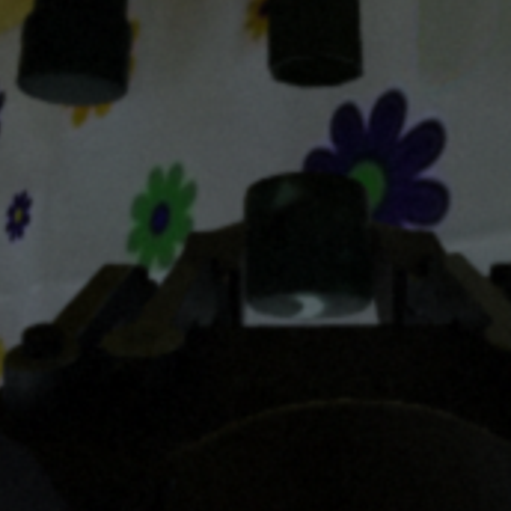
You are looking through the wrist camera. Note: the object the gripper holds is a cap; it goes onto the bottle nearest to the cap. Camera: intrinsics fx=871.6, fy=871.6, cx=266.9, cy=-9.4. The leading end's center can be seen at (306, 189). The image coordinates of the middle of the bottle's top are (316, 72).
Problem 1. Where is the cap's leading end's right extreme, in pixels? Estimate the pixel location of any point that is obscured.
(367, 188)
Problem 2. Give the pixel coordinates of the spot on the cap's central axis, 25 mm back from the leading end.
(309, 290)
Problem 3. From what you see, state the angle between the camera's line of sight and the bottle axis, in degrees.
70°
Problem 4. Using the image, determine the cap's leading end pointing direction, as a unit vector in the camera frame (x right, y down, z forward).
[0.00, -0.85, 0.53]
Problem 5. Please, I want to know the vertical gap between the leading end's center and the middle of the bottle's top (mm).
30.3 mm
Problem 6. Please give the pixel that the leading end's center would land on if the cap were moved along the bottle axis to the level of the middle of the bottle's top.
(304, 76)
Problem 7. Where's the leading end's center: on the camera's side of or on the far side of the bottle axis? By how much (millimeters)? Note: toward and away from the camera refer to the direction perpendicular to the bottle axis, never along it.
Unclear from this view: somewhere between 5.0 mm to the camera's side and 6.0 mm to the far side. A closer look or another angle would help.
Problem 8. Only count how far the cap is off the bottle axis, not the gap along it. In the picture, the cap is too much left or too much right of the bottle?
Too much left
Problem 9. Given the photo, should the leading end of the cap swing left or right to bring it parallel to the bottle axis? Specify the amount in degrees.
0°
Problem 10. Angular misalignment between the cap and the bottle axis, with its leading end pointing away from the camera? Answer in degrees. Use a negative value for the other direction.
7
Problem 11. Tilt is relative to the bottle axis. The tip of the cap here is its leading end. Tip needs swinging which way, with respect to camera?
Toward the camera.
